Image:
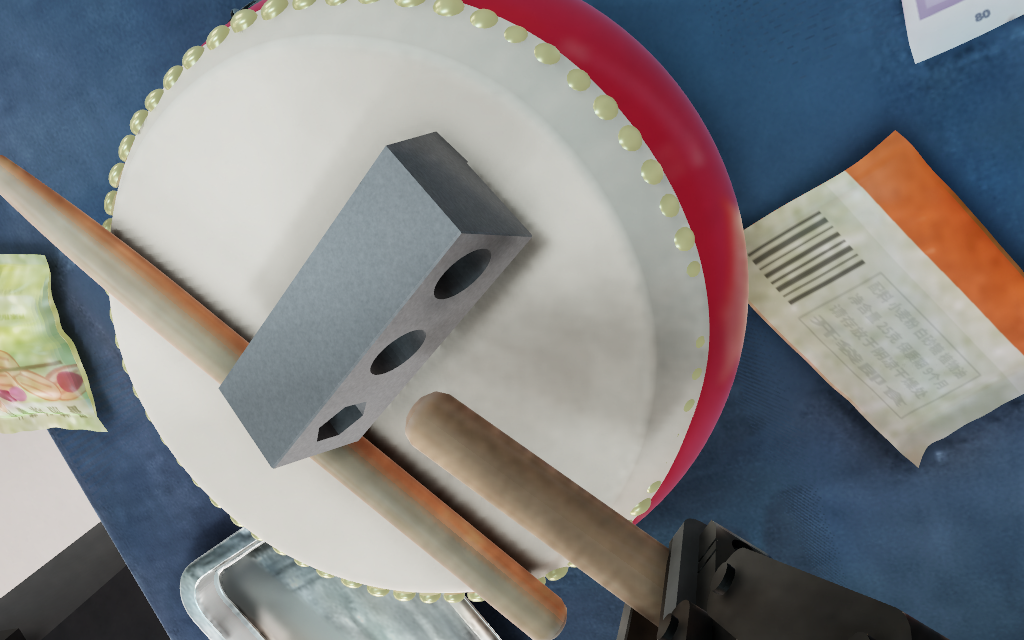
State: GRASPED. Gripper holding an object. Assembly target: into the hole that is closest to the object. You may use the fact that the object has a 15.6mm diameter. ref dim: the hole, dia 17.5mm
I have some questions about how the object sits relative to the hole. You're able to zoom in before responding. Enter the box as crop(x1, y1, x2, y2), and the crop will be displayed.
crop(190, 230, 600, 640)
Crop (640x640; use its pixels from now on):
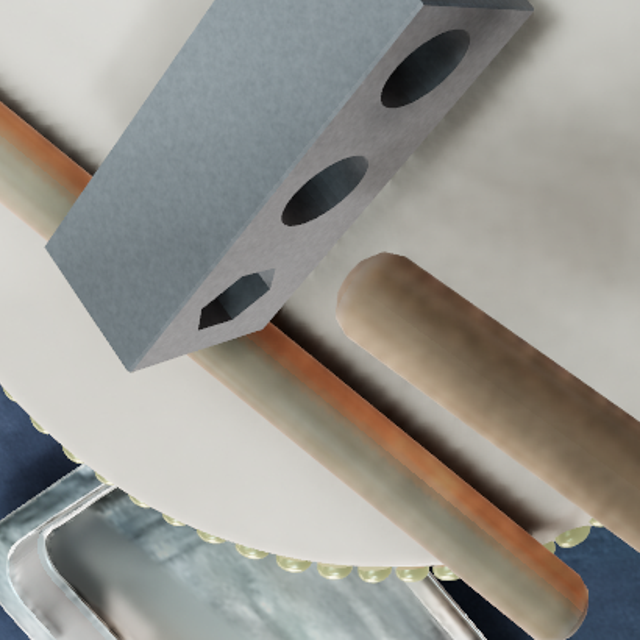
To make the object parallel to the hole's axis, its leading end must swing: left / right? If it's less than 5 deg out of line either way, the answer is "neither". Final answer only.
Right
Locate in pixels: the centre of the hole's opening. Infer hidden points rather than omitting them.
(325, 191)
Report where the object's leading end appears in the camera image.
(352, 279)
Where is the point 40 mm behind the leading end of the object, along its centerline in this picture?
(557, 427)
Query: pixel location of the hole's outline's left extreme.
(283, 223)
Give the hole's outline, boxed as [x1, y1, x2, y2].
[281, 155, 368, 226]
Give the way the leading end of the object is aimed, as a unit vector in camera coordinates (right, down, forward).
[-0.81, -0.53, 0.23]
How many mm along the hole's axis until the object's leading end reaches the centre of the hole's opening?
15.7 mm
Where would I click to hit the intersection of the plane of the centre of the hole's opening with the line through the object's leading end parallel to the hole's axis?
(297, 206)
